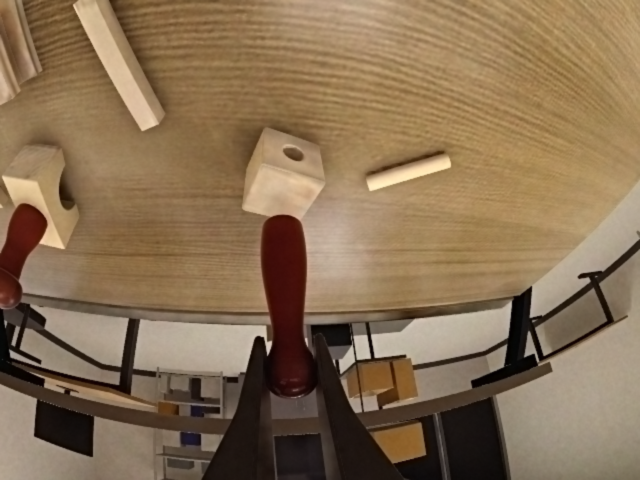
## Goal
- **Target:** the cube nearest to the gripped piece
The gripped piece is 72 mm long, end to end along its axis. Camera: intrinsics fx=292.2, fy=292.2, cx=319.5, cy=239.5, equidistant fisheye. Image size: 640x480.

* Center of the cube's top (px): (282, 197)
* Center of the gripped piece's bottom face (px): (282, 227)
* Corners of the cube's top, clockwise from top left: (261, 164), (326, 184), (298, 225), (241, 210)
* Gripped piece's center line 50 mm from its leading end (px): (287, 338)
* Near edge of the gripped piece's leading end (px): (282, 213)
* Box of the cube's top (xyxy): [241, 164, 326, 225]
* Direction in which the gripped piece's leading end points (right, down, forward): [-0.10, -0.79, 0.60]

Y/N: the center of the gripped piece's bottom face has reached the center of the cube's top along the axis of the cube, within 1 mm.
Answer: No
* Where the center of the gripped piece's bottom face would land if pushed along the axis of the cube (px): (282, 209)
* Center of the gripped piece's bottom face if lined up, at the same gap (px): (282, 215)

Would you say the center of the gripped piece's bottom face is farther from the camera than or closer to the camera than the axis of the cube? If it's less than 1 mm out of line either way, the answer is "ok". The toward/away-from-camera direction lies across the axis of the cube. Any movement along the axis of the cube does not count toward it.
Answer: Farther

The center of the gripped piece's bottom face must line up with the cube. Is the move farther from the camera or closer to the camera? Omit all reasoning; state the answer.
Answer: Closer

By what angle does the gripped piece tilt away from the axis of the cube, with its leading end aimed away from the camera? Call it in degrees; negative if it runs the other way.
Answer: 1

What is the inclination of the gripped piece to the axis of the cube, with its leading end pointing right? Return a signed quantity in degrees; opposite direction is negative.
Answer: -1
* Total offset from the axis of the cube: 8 mm
